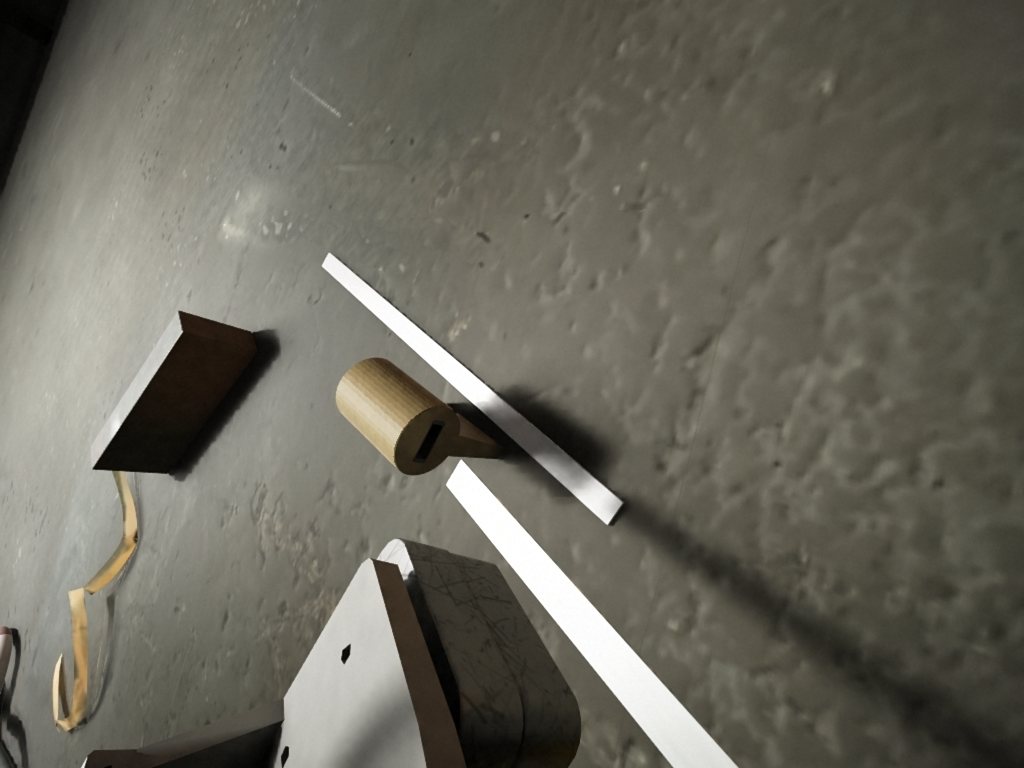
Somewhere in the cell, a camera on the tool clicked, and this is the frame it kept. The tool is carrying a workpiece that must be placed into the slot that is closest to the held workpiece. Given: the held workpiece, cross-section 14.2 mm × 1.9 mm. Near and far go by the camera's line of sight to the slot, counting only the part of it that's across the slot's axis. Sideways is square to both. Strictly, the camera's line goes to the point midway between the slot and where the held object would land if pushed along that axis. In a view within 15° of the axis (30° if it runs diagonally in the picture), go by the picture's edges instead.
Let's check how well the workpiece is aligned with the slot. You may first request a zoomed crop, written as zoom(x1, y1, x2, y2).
zoom(400, 370, 560, 530)
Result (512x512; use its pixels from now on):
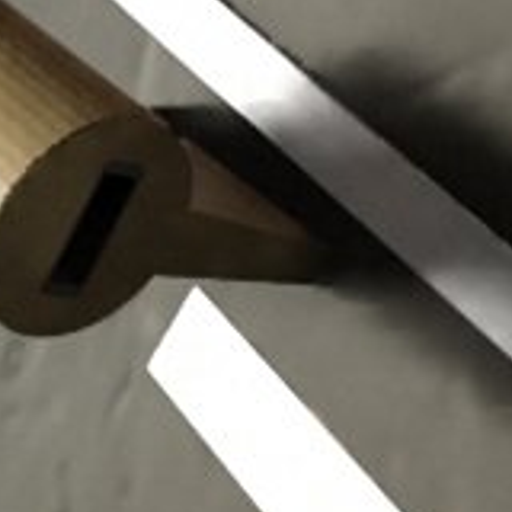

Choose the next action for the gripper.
Tilt the workpiece's back end 5° toward the top of the picture and 9° to the far side, pivoting on its leading end. Shift the workpiece 0.3 cm toward the top of the picture. Then guide it straight in.
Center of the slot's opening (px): (93, 230)
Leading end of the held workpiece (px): (176, 328)
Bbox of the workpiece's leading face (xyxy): [147, 286, 205, 370]
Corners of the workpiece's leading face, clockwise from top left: (196, 286), (205, 289), (157, 370), (147, 368)
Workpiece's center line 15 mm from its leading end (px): (227, 388)
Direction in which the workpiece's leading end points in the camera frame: [-0.55, -0.42, 0.73]
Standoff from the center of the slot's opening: 2.5 cm
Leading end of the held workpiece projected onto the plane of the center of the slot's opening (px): (79, 242)
